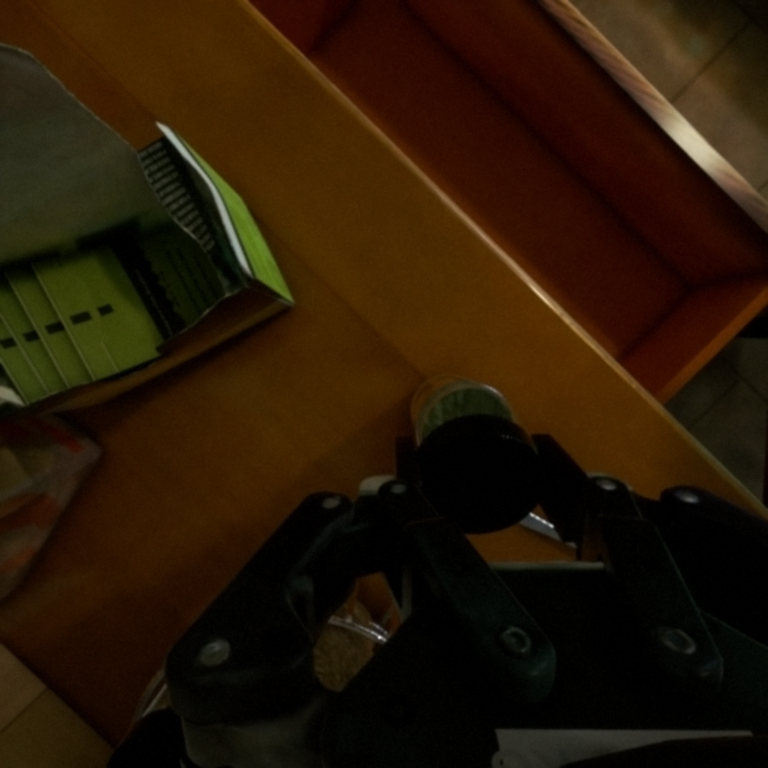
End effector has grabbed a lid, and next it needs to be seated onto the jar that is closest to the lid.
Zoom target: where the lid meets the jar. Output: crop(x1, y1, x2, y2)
crop(350, 350, 580, 580)
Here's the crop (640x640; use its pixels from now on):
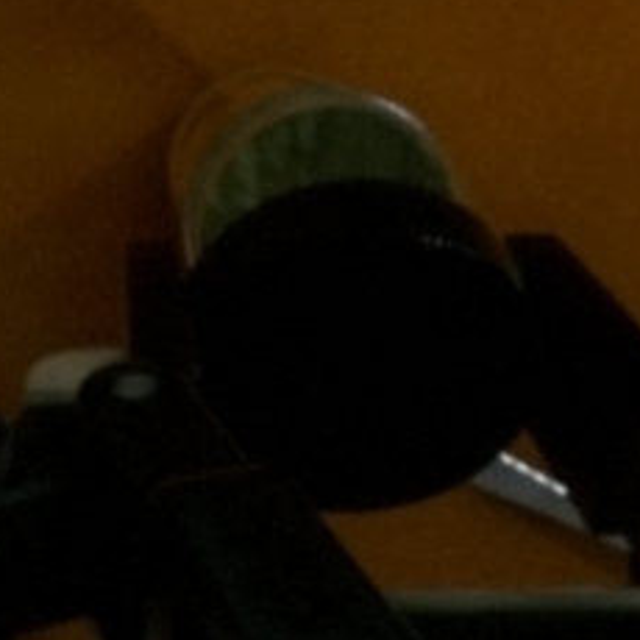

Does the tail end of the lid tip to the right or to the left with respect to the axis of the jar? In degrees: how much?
right, 1 degree

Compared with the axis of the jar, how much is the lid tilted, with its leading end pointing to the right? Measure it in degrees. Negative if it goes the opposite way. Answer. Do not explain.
-1

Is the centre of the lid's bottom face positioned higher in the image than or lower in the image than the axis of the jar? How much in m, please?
lower, 0.0083 m

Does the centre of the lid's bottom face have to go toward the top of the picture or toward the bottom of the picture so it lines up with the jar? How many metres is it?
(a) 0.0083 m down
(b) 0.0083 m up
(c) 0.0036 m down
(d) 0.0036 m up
b

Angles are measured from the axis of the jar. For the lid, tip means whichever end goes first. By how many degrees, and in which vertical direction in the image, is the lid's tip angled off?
25° up

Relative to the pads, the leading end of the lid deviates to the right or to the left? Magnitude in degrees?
0 degrees

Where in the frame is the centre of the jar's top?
(329, 230)

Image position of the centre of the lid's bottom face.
(346, 322)

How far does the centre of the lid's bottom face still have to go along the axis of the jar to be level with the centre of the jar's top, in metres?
Hard to tell from nearly end-on: about 0.0070 to 0.0270 m. A look from the side would help.

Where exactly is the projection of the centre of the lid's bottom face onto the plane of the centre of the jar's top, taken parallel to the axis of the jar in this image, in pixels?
(320, 285)
